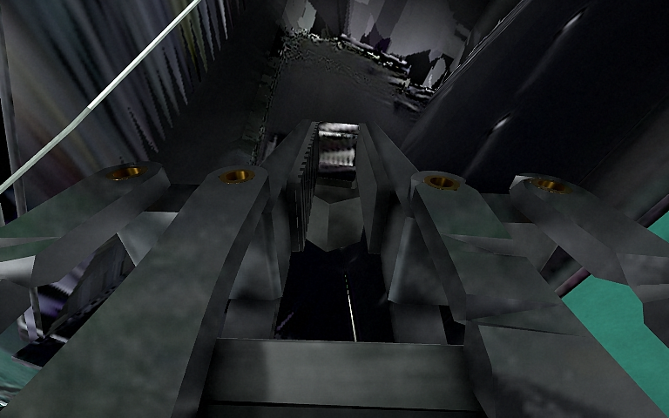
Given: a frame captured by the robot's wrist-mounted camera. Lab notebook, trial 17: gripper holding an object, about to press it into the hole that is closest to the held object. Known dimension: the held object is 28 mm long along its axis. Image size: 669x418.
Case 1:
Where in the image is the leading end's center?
(335, 173)

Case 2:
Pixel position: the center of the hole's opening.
(334, 177)

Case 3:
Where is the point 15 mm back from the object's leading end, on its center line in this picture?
(338, 148)

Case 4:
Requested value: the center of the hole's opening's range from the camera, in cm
12.5 cm

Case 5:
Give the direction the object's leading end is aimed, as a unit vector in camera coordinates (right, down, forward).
[-0.08, 0.65, 0.75]

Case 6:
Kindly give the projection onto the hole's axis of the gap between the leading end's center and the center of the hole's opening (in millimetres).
2.5 mm

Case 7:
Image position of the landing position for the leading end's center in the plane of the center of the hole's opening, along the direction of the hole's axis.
(335, 177)

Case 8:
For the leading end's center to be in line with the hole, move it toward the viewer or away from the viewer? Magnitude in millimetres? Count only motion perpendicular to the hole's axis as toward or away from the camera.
away, 0.4 mm
